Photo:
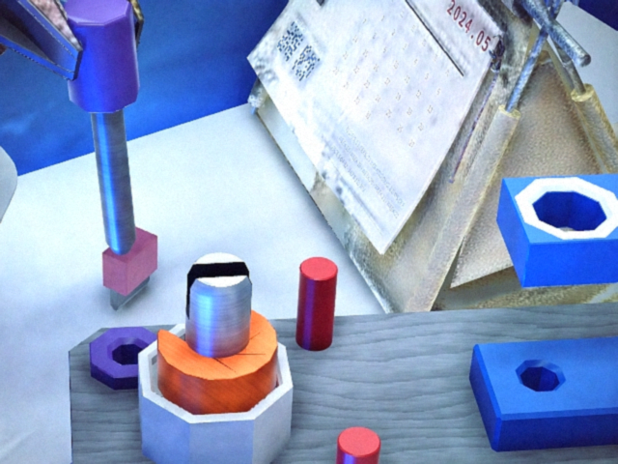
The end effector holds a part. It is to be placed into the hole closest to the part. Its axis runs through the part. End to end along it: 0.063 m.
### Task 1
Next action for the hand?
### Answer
Swing the part's tail end 4° right, pivoting on its leading end. Shift the part 0.9 mm right and 2.4 mm to the near side. Then slide it straight in.
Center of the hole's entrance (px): [128, 350]
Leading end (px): [122, 250]
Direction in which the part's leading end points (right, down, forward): [0.02, 0.79, 0.61]
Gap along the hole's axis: 27.9 mm
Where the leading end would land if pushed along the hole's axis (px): [124, 344]
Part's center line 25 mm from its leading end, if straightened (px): [119, 158]
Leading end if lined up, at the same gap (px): [126, 256]
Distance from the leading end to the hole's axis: 2.6 mm
